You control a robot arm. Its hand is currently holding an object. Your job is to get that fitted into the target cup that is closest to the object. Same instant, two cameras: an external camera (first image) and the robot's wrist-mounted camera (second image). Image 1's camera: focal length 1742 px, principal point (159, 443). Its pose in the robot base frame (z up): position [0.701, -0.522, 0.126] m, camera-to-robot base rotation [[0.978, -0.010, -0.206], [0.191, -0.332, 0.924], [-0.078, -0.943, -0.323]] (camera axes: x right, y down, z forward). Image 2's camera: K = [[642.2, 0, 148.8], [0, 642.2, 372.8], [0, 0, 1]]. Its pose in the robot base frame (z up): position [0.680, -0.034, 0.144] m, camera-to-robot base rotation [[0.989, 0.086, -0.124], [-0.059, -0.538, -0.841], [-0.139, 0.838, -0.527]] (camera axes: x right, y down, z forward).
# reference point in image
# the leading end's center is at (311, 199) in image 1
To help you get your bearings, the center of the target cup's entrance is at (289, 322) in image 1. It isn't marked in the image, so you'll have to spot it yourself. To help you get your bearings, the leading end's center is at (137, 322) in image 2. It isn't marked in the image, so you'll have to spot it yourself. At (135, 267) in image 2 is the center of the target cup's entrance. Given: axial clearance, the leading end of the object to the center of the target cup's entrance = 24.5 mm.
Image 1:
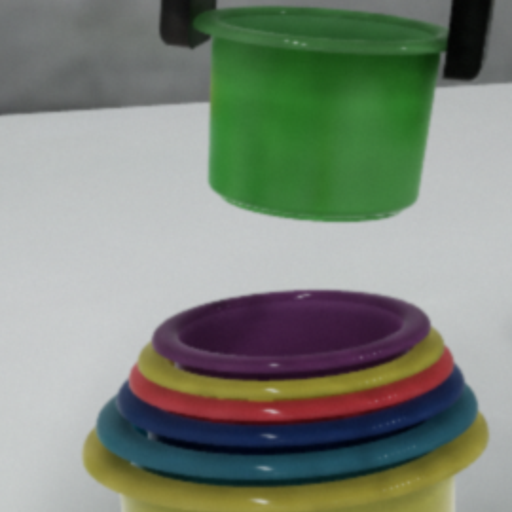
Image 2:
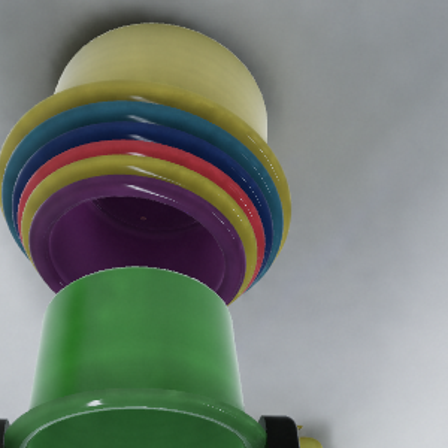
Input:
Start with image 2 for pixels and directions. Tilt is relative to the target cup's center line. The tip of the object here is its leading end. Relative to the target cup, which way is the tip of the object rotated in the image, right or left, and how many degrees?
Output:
Left, 8 degrees
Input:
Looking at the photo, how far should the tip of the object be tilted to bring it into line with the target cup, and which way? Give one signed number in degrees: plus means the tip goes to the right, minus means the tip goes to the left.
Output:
8°
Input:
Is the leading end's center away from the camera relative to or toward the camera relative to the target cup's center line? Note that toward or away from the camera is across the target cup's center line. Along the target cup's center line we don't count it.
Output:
Toward
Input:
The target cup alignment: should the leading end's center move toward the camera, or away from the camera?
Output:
Away
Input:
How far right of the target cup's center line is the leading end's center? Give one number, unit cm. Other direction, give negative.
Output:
0.3
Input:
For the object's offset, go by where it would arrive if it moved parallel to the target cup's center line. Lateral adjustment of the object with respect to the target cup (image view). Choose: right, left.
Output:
Left
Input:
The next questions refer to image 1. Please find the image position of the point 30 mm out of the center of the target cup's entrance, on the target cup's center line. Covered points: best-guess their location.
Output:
(281, 182)
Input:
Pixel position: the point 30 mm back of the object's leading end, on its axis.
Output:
(324, 56)
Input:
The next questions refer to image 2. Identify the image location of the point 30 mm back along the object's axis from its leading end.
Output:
(136, 434)
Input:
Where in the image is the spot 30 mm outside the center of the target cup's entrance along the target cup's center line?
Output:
(117, 358)
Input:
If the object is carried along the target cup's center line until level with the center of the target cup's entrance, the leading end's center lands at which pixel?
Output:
(151, 247)
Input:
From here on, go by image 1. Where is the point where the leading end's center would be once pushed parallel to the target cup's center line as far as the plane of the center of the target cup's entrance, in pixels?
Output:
(317, 311)
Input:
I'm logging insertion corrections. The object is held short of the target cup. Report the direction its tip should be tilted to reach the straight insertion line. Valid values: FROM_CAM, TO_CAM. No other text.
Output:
TO_CAM
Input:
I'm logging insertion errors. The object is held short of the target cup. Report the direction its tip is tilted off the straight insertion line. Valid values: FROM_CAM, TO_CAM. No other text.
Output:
FROM_CAM
